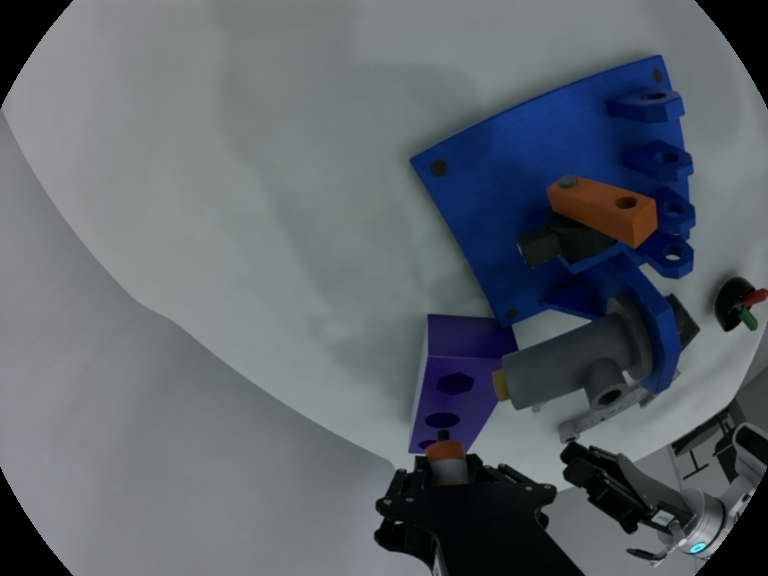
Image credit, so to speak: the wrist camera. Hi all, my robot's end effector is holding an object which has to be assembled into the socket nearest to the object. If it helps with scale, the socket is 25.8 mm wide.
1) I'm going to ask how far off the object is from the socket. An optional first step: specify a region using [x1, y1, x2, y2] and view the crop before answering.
[390, 390, 500, 500]
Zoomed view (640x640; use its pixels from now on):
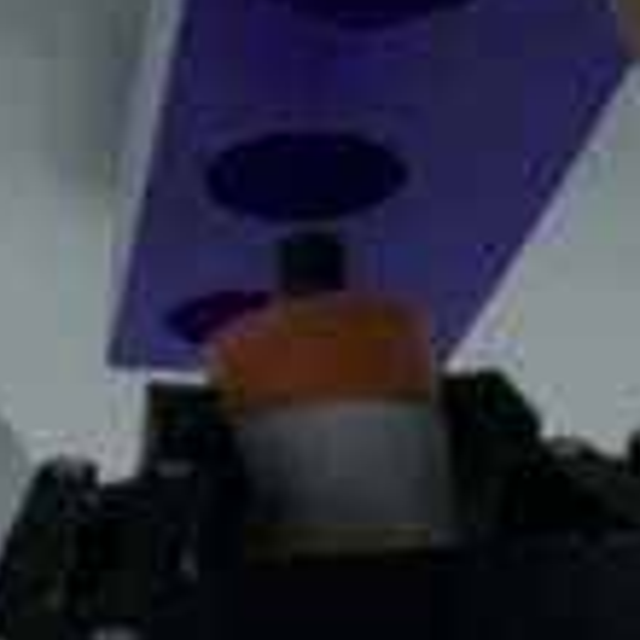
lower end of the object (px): (307, 245)
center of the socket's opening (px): (305, 179)
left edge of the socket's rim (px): (203, 182)
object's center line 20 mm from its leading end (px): (321, 387)
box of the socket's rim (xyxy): [203, 130, 406, 223]
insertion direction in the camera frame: [0.11, -0.59, 0.80]
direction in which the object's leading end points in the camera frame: [0.03, -0.54, 0.84]
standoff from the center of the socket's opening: 9.4 mm
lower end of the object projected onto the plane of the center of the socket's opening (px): (306, 180)
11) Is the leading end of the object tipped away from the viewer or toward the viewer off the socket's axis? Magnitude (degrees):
3° away
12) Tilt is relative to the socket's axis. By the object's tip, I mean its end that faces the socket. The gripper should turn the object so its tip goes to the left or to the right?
So the tip goes to the right.
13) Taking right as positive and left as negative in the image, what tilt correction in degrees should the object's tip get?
5°
